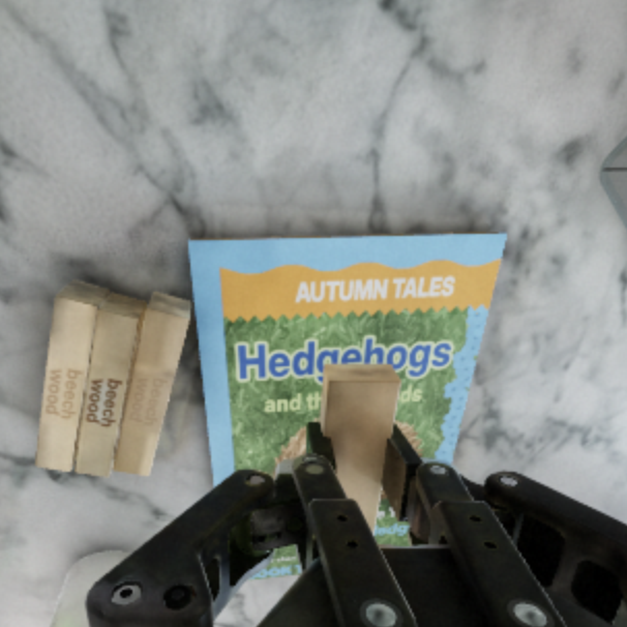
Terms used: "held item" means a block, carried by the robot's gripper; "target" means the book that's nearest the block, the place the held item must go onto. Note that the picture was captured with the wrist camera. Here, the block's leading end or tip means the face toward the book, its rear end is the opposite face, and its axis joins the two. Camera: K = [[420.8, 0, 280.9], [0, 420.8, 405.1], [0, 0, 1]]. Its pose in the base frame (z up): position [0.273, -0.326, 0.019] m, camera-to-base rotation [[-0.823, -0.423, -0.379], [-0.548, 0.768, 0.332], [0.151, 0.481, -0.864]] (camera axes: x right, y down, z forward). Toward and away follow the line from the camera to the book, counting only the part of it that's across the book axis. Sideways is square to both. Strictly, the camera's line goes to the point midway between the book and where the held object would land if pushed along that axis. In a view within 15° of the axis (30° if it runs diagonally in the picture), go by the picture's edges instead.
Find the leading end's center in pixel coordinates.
(347, 447)

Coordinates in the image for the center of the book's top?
(340, 441)

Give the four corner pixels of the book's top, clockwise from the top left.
(186, 240), (508, 232), (429, 558), (223, 585)

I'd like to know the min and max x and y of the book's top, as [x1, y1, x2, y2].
[186, 232, 508, 585]

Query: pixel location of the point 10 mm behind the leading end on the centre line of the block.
(351, 461)

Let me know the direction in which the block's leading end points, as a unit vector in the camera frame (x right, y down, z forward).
[-0.01, -0.48, 0.88]

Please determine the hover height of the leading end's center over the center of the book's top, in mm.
34.6 mm

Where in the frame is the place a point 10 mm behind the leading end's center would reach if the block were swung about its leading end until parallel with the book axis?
(354, 461)

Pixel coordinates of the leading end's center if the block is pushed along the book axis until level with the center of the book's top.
(326, 406)

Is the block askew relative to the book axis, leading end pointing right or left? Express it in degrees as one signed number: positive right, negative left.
7

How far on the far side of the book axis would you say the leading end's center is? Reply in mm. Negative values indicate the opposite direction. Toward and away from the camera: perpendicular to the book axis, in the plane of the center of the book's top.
-22.1

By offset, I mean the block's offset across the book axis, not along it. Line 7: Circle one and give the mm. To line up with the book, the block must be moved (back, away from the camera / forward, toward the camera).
Back, away from the camera, 22.1 mm

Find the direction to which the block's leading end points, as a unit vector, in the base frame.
[-0.12, -0.07, -0.99]

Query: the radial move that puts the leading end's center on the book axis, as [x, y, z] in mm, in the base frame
[-18.1, 12.8, 0.0]

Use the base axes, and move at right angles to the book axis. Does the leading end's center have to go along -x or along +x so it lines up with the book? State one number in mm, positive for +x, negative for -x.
-18.1

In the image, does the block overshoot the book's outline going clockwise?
Yes.

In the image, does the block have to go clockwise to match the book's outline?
No.

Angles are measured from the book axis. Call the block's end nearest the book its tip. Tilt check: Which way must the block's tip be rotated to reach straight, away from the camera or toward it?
The tip must be rotated 4° toward the camera.

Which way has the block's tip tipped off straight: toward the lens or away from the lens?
Away from the lens, by 4°.
